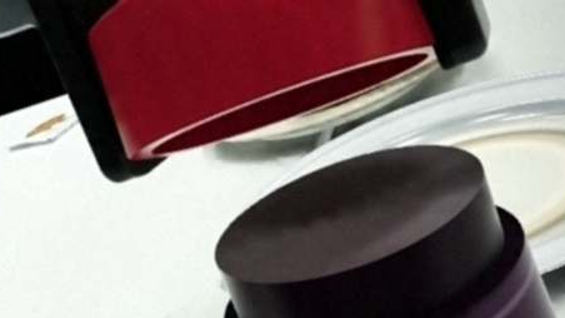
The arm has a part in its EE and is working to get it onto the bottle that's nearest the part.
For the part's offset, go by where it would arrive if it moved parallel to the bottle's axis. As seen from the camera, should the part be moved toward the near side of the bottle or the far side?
near

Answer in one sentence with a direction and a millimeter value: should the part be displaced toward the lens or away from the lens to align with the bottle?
It should be displaced 1.5 mm toward the lens.

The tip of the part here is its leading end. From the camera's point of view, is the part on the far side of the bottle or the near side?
The far side

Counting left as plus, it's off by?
2.6 mm

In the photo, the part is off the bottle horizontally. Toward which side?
The left side

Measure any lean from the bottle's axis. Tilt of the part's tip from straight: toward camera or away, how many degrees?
Toward, 21°

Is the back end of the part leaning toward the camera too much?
No
